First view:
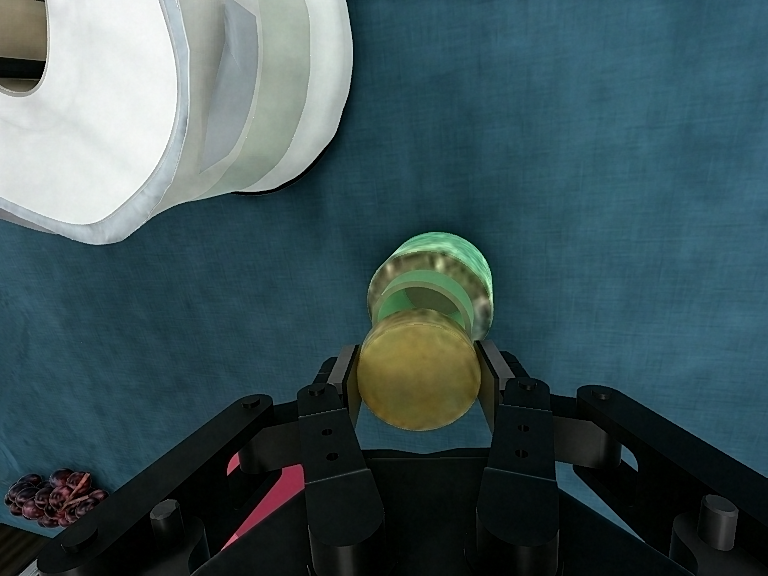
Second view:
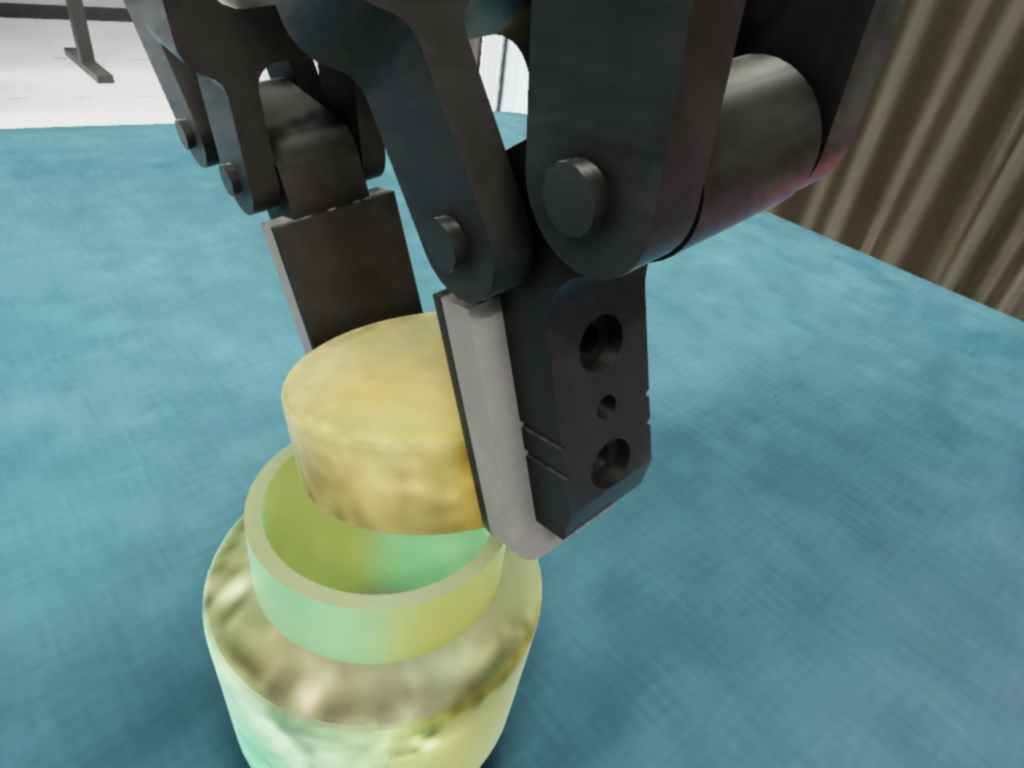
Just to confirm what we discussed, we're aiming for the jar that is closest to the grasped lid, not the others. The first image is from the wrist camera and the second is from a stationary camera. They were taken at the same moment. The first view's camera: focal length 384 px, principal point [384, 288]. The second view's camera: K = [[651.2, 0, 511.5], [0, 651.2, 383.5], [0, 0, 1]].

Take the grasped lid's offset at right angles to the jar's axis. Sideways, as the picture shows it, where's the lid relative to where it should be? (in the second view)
Too far right
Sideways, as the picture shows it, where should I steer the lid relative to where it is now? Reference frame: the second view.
Further left
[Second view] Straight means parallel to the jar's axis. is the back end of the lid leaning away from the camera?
yes
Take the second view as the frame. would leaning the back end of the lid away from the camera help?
no
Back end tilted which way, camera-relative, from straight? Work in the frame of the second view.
Away from the camera.
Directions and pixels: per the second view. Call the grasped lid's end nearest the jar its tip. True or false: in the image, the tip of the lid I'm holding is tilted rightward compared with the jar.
True
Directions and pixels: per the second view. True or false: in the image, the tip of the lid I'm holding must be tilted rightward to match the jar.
False
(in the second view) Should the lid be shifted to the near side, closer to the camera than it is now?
Yes
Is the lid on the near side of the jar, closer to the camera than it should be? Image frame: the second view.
No
